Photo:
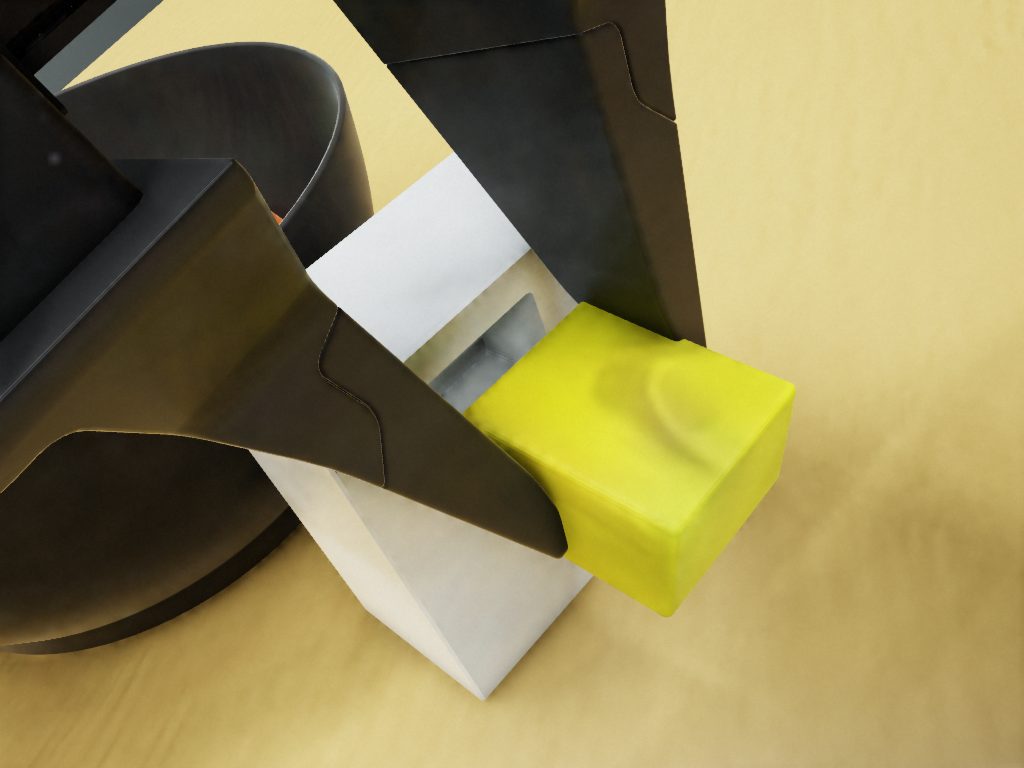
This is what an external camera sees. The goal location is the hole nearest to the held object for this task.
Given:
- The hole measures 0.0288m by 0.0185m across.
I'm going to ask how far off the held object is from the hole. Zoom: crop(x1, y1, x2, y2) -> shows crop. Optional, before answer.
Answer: crop(350, 60, 940, 650)
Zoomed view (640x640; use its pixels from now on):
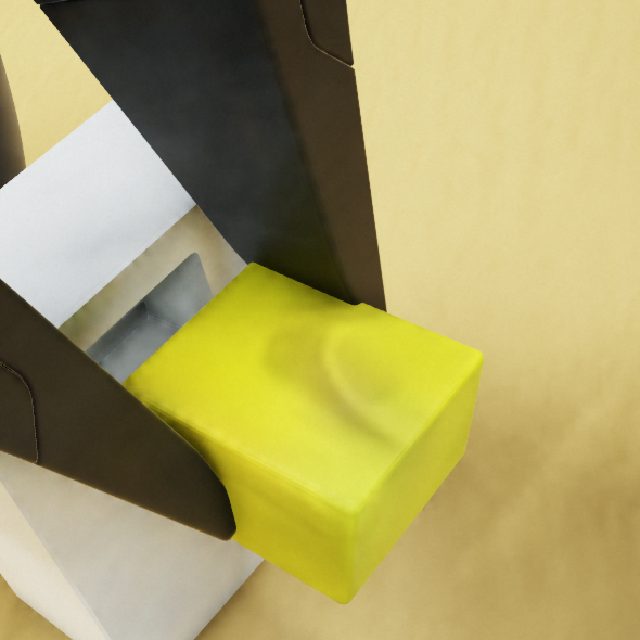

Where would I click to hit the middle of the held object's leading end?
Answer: [193, 365]

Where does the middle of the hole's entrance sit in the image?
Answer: [147, 365]

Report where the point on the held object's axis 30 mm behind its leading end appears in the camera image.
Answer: [401, 472]

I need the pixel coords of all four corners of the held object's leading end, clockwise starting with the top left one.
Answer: [109, 383], [255, 251], [261, 350], [130, 479]

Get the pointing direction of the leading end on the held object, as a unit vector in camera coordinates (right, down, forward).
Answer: [-0.77, -0.39, 0.51]

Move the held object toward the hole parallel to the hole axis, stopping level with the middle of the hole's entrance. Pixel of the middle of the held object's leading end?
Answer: [140, 341]

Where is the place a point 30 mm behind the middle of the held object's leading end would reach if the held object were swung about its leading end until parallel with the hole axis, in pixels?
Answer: [387, 450]

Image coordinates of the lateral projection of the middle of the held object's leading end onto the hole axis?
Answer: [199, 389]

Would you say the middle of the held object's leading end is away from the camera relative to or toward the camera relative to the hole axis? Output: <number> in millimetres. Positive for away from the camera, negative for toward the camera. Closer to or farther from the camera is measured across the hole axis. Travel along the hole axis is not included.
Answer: -3.2

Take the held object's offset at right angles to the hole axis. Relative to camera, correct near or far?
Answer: Far

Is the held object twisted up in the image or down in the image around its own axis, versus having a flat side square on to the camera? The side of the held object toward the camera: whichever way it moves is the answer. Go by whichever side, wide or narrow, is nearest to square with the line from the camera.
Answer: up

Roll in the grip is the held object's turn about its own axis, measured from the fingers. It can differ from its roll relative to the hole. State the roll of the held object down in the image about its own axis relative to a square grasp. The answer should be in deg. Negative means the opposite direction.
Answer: -15.9

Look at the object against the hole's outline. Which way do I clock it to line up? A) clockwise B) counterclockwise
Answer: B

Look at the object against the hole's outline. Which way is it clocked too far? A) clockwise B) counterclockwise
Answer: A

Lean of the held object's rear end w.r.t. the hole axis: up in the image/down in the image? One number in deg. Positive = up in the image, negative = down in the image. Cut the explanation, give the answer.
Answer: -2.9

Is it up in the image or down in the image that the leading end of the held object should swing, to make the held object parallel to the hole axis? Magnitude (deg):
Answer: down, 2.9°

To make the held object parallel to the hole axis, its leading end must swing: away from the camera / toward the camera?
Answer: away

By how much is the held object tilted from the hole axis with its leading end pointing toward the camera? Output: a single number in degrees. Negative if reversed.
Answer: 11.3
